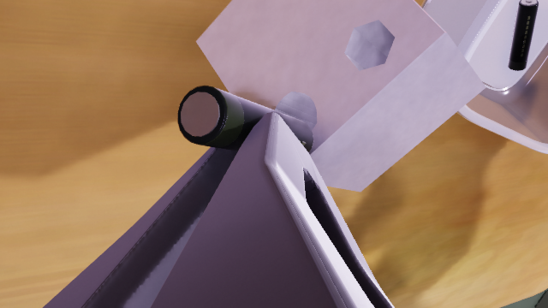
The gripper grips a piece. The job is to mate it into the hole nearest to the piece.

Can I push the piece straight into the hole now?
No. Tilt the piece's back end 8° away from the camera, pivoting on its leading end. Shift the piece 5.6 mm up in the image and 4.0 mm away from the camera. Then push it straight in.
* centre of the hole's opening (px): (294, 116)
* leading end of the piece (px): (296, 140)
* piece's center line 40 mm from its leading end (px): (211, 117)
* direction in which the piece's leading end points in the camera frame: [0.42, 0.08, 0.90]
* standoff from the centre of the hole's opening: 1.6 mm
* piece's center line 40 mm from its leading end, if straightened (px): (188, 107)
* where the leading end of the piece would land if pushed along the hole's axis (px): (299, 141)
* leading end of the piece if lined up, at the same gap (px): (291, 115)
